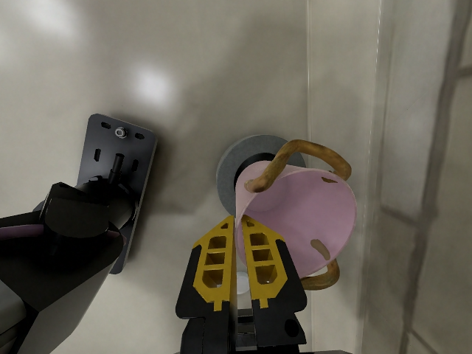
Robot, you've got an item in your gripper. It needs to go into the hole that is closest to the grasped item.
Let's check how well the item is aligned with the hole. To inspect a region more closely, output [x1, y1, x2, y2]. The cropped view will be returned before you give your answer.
[180, 100, 330, 250]
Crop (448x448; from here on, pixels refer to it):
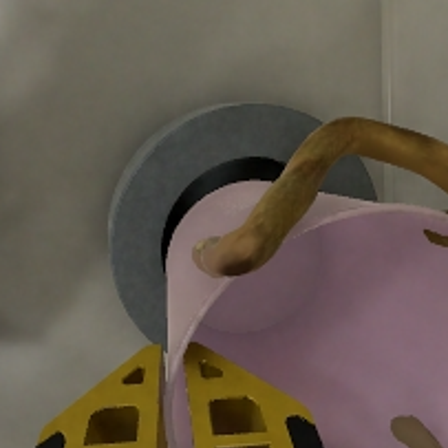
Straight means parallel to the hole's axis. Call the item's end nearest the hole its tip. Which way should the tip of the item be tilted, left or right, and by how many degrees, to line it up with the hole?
Right, 2 degrees
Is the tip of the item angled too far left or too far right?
Too far left
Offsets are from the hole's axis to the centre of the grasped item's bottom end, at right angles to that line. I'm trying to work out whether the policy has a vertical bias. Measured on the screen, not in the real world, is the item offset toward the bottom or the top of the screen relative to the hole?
Bottom
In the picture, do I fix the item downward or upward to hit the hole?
Fix it upward in the picture.
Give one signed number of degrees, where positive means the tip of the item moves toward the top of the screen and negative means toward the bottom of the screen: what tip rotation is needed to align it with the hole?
-5
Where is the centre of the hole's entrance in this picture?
(250, 247)
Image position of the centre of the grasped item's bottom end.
(247, 260)
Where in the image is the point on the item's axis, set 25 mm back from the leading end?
(267, 285)
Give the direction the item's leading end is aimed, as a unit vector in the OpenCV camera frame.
[-0.17, -0.32, 0.93]
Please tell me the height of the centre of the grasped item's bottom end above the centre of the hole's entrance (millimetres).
6 mm
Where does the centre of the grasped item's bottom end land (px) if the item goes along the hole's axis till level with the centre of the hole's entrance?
(243, 256)
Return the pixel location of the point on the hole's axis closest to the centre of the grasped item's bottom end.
(254, 250)
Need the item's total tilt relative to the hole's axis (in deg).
5°
